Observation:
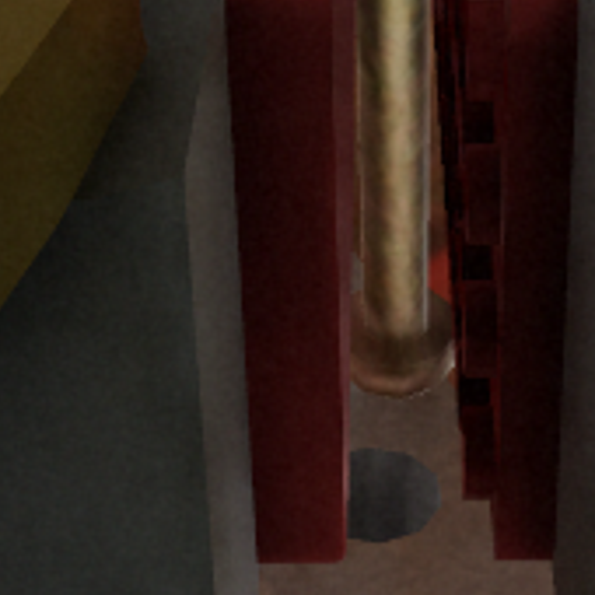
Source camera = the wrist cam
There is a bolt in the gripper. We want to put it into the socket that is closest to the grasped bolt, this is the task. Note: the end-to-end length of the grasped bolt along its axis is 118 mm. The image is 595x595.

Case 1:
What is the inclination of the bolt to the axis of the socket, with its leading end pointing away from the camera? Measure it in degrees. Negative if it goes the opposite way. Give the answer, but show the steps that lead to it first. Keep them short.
Leading end at (396, 363)
20 mm back along its center line: (393, 146)
If it were straight, that would be at (396, 125)
The difference has a component of 19.3 px toward the camera
At about 8.09 px/mm, that's 19.3 / 8.09 = 2.4 mm
Its rear end leans asin(2.4 / 20) = 7° that way, so its leading end points away from the camera
=> 7
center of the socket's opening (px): (373, 494)
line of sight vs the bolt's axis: 44 deg
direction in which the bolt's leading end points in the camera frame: [0.01, 0.75, 0.66]

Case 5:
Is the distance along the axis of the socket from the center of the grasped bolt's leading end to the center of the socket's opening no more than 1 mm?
no
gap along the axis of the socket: 12.0 mm
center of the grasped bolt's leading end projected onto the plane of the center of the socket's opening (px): (395, 487)
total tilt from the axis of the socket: 7 deg
